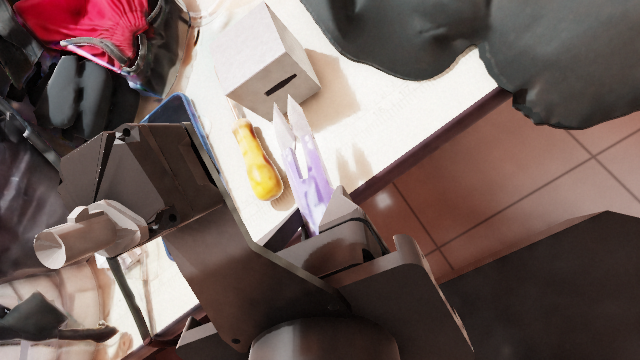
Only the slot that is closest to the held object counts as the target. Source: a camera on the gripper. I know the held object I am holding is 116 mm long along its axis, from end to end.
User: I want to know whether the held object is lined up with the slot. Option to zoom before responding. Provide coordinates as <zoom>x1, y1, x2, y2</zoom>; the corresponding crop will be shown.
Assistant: <zoom>170, 0, 430, 260</zoom>
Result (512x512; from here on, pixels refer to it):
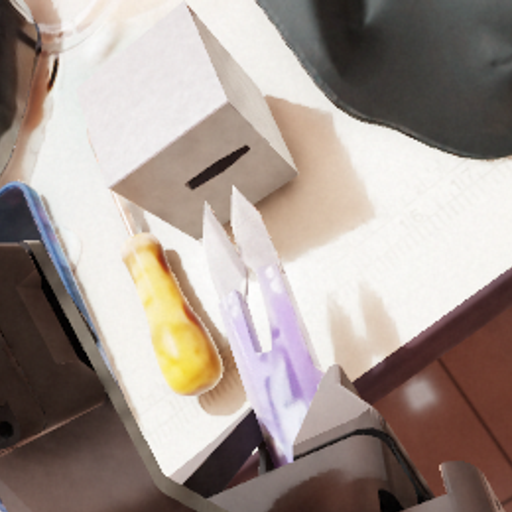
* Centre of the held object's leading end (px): [219, 193]
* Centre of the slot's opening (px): [218, 167]
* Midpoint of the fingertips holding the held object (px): [305, 396]
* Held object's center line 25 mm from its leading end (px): [239, 252]
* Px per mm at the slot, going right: 2.5
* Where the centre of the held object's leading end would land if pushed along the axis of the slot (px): [200, 146]

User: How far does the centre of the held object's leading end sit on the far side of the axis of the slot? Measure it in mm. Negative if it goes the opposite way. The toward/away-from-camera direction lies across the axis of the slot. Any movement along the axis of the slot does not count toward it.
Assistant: -15.6

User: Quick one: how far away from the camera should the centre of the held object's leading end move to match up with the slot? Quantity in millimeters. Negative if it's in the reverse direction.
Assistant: 15.6

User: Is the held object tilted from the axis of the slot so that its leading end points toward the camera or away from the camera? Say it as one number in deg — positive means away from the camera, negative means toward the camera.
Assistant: -3

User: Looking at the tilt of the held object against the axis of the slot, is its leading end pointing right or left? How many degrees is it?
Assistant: 2° right
